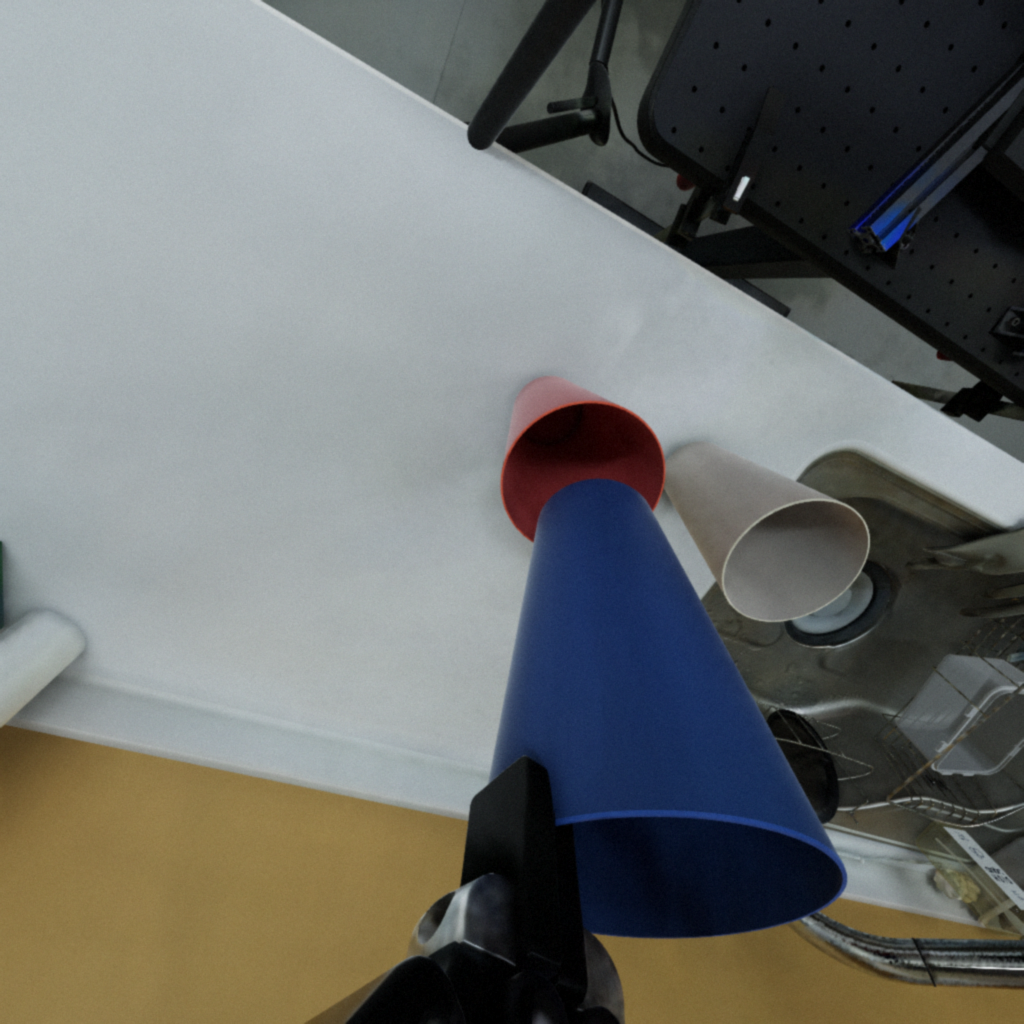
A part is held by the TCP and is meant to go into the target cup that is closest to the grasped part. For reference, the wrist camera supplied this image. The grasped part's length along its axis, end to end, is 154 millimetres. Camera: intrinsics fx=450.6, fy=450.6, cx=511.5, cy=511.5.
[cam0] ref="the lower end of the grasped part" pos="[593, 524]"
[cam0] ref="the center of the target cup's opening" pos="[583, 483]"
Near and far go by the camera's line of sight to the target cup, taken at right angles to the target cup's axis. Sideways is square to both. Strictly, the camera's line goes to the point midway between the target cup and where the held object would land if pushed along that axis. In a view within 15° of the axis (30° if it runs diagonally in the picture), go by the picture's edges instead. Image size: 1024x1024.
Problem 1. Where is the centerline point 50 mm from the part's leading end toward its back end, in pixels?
[604, 593]
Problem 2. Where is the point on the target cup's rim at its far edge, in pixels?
[611, 544]
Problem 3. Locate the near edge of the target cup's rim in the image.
[550, 412]
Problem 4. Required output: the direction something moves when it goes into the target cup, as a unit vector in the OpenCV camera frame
[-0.05, -0.46, 0.89]
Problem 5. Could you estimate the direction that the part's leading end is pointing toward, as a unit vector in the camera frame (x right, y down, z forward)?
[0.06, -0.58, 0.81]
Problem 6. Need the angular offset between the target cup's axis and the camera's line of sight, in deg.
26.4°
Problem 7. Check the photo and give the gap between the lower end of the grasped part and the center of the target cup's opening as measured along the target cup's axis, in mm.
16.9 mm
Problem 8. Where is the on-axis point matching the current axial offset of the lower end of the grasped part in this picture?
[589, 496]
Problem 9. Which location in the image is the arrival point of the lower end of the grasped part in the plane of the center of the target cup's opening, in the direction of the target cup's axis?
[587, 510]
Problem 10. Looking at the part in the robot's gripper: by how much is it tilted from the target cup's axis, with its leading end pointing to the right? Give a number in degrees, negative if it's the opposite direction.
9.5
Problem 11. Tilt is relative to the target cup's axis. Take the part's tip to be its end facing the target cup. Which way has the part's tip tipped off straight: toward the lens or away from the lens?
Toward the lens, by 4.8°.
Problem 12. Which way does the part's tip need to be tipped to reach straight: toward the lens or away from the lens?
Away from the lens, by 4.8°.
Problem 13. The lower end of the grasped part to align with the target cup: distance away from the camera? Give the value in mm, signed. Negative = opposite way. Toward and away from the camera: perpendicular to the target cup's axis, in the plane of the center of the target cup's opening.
-16.3
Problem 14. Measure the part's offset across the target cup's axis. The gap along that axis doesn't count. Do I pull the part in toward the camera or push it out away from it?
Pull it in toward the camera, 16.3 mm.
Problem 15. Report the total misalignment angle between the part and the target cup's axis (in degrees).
10.6°
